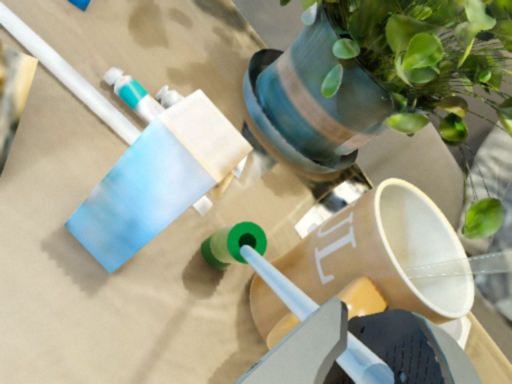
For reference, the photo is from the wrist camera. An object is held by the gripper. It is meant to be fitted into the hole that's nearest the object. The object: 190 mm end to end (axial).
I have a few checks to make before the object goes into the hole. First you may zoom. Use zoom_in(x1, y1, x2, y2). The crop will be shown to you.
zoom_in(200, 190, 300, 290)
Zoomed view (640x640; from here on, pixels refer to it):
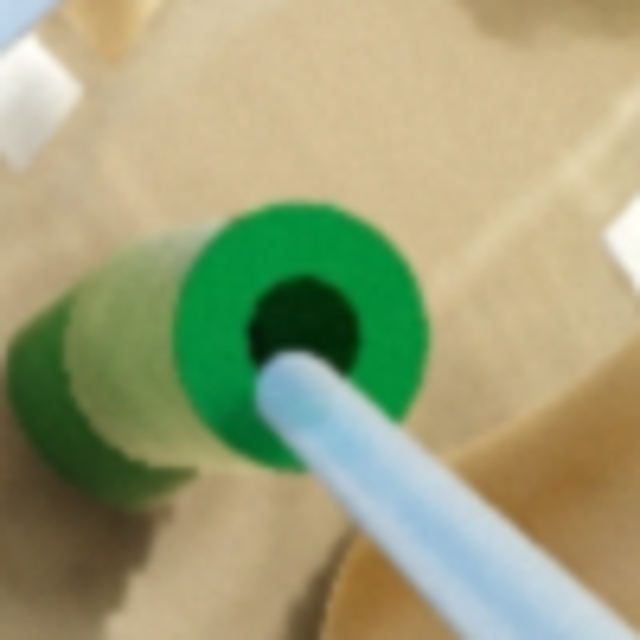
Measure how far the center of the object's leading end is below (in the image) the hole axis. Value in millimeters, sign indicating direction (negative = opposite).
5.4
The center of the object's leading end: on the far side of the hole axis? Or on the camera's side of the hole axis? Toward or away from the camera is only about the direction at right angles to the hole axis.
camera's side
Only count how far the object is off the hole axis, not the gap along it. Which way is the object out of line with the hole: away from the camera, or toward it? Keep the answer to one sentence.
It is out of line toward the camera.
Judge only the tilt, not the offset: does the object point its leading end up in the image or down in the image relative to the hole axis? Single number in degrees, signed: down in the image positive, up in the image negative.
-9
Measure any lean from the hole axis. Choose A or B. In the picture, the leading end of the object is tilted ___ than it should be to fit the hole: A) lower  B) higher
B
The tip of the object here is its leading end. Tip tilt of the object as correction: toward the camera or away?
As correction, the tip should be tilted 10° toward the camera.
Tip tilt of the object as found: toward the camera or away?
As found, the tip is tilted 10° away from the camera.
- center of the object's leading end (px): (295, 392)
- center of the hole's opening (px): (304, 336)
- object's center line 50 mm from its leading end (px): (390, 486)
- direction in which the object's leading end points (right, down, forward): [-0.17, -0.02, 0.98]
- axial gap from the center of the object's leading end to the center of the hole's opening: 4.8 mm
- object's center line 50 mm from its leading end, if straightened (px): (488, 382)
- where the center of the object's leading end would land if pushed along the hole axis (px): (280, 393)
